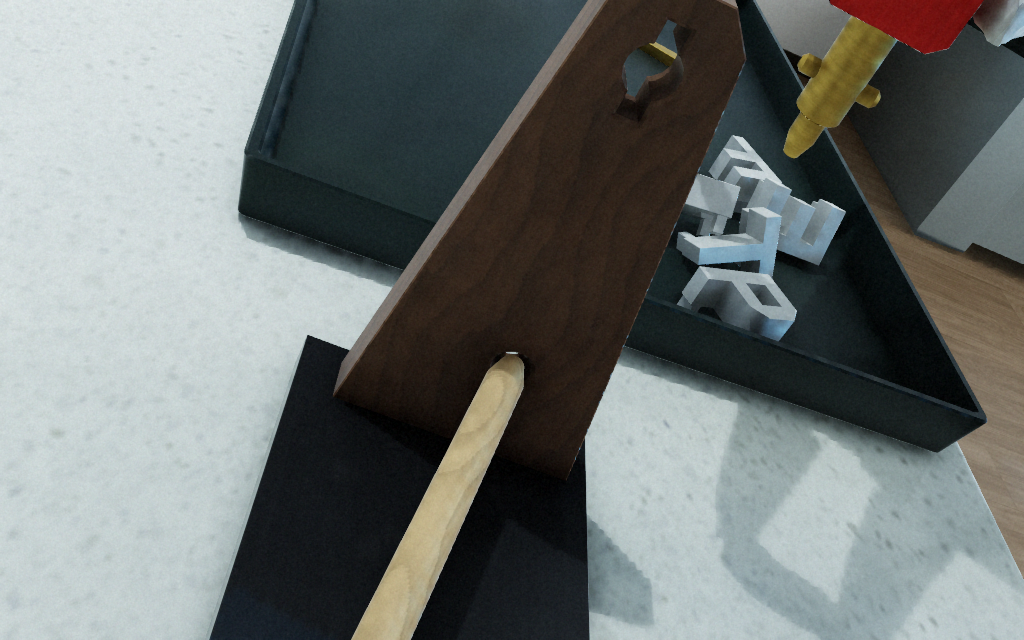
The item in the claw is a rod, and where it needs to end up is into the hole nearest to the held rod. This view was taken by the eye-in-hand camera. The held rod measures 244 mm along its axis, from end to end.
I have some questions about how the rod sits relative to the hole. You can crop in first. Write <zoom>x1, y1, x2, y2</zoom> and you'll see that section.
<zoom>450, 280, 640, 470</zoom>
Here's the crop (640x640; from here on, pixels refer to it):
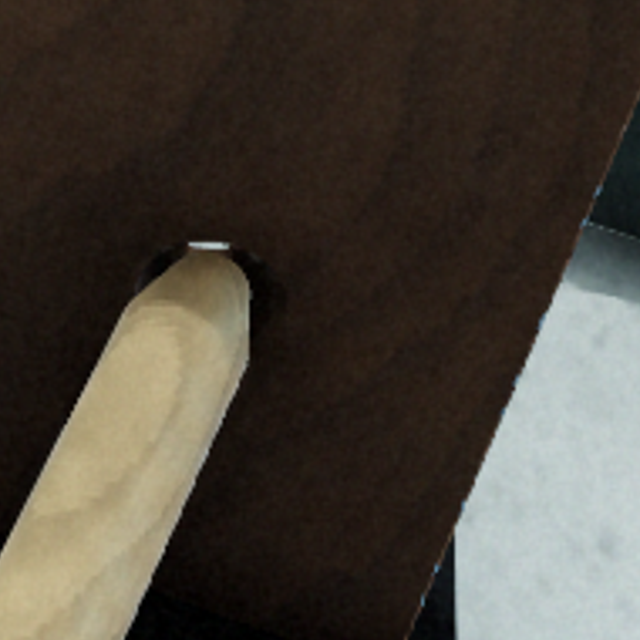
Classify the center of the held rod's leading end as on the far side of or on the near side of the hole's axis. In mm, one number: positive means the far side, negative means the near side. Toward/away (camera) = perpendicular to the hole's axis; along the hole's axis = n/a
-3.1
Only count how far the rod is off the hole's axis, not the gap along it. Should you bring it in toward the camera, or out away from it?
Out away from it
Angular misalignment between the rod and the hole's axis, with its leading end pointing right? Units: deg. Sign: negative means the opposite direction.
13.2
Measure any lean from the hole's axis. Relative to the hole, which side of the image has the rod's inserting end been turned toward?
Right
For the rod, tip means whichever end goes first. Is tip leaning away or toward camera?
away
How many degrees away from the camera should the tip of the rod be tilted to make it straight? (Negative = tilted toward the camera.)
-3.1°
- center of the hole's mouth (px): (205,304)
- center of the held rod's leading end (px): (210,285)
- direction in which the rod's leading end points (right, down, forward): [0.27, -0.52, 0.81]
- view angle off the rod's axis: 38.0 deg
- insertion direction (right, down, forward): [0.04, -0.59, 0.80]
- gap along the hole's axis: 2.0 mm
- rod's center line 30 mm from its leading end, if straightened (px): (187,634)
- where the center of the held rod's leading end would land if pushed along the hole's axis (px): (211,265)
